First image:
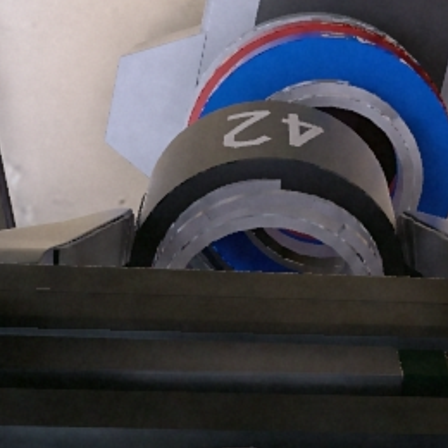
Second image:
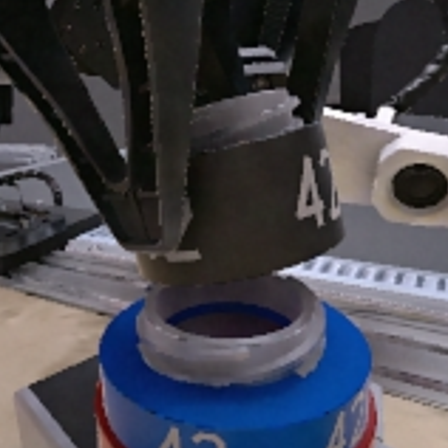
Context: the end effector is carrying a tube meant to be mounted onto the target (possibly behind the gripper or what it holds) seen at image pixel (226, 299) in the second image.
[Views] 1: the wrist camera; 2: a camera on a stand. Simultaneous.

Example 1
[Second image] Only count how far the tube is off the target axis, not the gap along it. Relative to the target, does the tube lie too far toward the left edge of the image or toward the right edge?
It lies too far toward the right edge.
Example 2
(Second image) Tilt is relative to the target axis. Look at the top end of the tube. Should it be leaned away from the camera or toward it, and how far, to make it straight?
Toward the camera, 7 degrees
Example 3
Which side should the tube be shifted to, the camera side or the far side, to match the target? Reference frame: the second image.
The camera side, 12 mm.
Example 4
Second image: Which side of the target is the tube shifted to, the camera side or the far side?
The far side, 12 mm.
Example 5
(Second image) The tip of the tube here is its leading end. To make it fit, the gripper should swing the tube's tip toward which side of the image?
Left
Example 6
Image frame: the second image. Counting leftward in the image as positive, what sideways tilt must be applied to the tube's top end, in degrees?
-11°
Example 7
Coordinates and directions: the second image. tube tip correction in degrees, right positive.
-11
